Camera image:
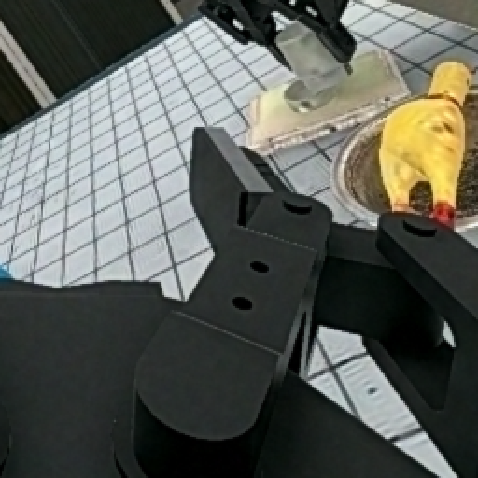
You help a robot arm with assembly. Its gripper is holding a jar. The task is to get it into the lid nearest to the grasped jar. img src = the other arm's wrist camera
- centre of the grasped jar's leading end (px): x=329, y=77
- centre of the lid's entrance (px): x=306, y=86
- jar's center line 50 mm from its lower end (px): x=301, y=31
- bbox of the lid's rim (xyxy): [284, 73, 329, 100]
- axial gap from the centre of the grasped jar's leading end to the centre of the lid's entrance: 7.5 mm
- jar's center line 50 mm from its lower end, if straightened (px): x=302, y=33
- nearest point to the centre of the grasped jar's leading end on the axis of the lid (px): x=302, y=80
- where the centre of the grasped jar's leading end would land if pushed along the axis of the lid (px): x=333, y=84
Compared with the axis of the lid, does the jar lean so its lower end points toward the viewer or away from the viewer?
toward
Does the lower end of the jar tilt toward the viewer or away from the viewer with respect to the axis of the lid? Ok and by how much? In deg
toward, 6°
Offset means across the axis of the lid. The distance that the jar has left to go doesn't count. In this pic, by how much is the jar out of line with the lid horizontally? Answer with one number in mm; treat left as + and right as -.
-21.5 mm
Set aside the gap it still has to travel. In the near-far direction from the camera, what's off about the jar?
It's too near the camera.
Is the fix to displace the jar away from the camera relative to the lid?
Yes
